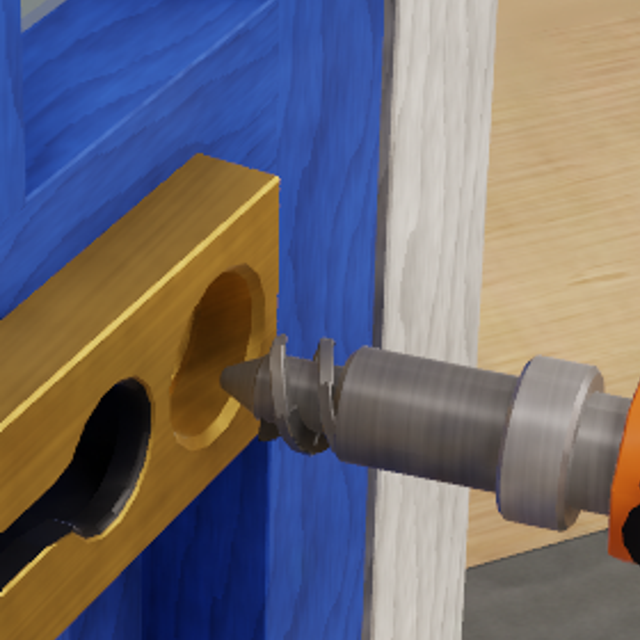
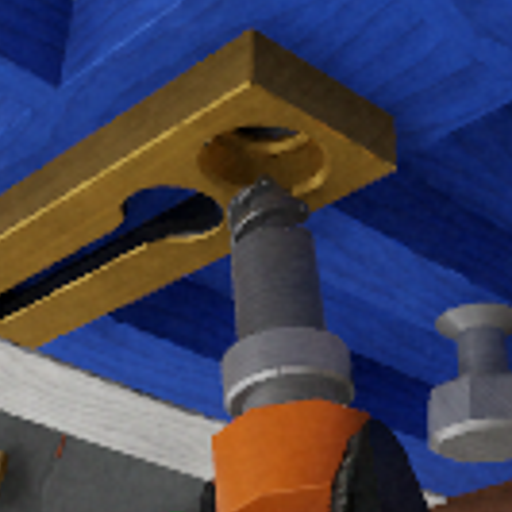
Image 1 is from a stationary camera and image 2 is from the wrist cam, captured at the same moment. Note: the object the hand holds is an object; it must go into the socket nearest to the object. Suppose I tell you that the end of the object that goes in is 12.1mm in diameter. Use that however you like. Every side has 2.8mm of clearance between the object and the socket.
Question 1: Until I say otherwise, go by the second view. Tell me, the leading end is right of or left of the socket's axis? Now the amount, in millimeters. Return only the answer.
0 mm
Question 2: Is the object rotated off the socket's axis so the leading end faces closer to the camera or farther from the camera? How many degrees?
6.9 degrees farther
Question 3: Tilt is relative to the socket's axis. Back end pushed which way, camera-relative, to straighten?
Away from the camera.
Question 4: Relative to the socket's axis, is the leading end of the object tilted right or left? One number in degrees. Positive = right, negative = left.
-6.4
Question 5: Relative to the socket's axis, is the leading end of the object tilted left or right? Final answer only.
left
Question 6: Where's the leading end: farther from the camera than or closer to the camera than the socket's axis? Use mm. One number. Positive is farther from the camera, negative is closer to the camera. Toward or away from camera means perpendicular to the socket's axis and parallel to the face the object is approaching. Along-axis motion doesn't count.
+2
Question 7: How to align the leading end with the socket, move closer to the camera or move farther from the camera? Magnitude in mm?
2 mm closer
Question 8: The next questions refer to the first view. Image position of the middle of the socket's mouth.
[215, 356]
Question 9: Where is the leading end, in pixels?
[221, 377]
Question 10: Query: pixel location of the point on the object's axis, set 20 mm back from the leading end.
[410, 415]
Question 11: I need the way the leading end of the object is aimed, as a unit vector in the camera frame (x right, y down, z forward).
[-0.97, -0.19, 0.14]
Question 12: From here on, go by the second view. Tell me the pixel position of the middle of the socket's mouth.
[264, 161]
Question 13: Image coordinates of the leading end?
[264, 177]
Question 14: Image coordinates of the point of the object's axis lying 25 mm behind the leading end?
[280, 319]
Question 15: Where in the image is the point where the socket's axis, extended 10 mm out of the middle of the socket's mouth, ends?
[262, 220]
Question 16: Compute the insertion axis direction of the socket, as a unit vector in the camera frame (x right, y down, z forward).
[0.00, -0.80, 0.61]
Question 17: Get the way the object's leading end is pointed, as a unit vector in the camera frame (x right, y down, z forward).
[-0.12, -0.72, 0.69]
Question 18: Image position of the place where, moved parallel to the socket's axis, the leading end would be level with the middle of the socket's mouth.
[265, 168]
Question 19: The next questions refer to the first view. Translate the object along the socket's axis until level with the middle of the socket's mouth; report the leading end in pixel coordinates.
[208, 373]
